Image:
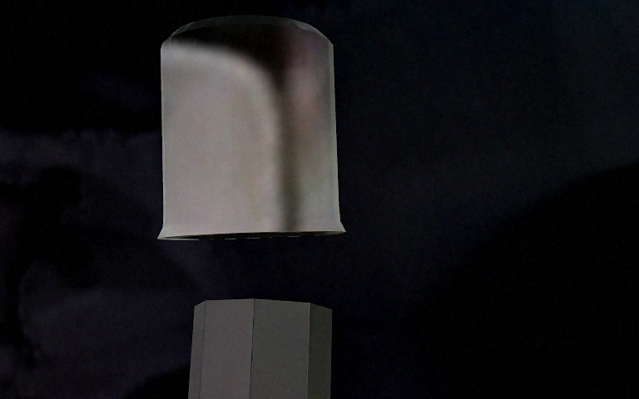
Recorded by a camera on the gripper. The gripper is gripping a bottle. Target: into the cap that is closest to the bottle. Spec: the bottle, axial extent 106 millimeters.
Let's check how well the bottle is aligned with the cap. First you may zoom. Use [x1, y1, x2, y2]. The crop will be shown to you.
[150, 129, 420, 399]
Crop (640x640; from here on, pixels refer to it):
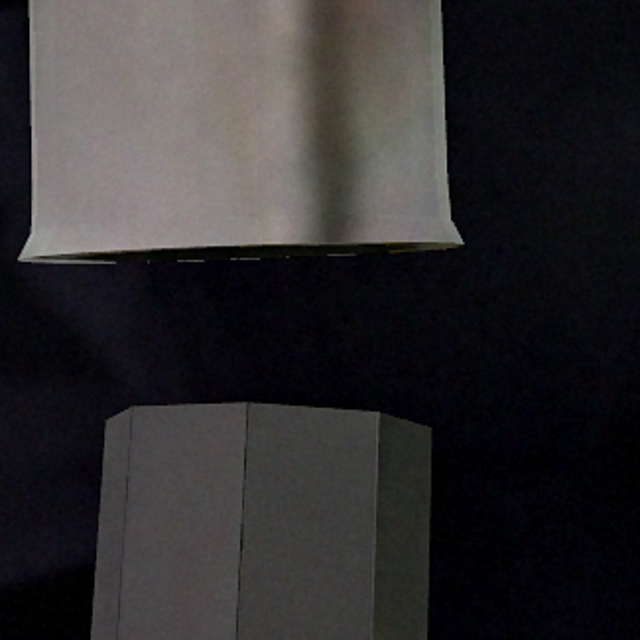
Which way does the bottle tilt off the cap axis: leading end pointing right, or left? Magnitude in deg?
right, 4 deg
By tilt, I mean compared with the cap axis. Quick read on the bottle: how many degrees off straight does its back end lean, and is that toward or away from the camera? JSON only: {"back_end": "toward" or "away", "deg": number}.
{"back_end": "toward", "deg": 11}
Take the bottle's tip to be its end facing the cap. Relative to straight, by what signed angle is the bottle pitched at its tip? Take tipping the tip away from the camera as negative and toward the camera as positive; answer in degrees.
-11°
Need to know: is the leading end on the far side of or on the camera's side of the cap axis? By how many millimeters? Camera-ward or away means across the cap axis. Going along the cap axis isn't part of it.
Hard to tell from this view: probably between 11 mm to the camera's side and 3 mm to the far side. I'd look again from closer, or from another side.
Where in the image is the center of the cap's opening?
(245, 253)
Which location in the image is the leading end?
(268, 422)
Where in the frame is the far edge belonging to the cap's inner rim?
(246, 258)
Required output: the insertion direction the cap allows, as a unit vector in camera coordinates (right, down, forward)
[-0.04, -1.00, 0.08]
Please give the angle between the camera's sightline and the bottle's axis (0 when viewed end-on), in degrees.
83 deg
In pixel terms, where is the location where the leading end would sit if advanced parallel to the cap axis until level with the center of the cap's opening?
(263, 253)
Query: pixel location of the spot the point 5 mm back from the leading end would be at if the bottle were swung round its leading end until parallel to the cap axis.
(271, 516)
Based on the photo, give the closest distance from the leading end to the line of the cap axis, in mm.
1 mm
